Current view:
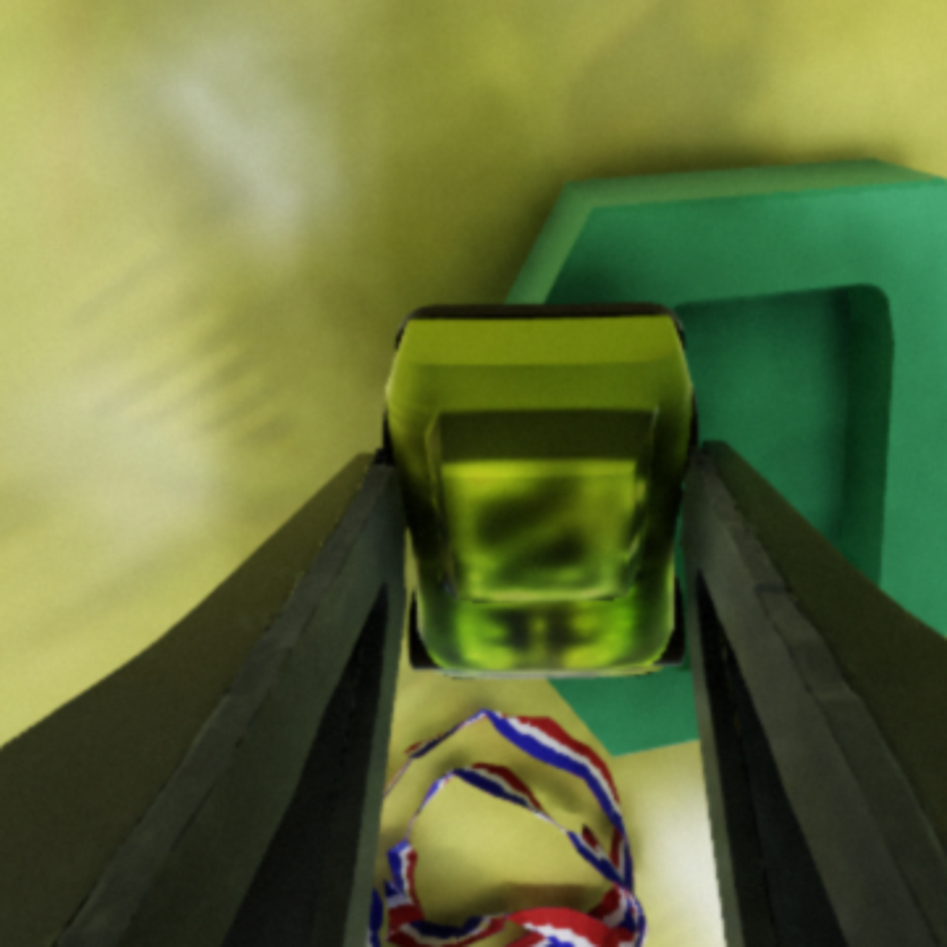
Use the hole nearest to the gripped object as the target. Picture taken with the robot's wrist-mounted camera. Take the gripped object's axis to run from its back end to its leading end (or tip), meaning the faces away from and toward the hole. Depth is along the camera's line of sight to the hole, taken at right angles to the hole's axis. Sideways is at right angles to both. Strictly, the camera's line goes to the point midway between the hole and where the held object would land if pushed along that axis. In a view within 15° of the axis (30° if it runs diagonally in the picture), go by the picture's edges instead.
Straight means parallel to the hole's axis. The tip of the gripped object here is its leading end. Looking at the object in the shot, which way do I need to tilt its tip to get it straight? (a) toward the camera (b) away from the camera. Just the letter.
b
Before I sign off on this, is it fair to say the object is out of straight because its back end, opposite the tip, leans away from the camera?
Yes
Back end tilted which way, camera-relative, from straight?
Away from the camera.
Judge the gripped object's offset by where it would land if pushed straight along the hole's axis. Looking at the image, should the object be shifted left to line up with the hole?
No
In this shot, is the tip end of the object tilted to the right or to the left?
It's tilted to the right.
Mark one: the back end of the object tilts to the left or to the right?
left
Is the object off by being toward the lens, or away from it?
Toward the lens, 22 mm.
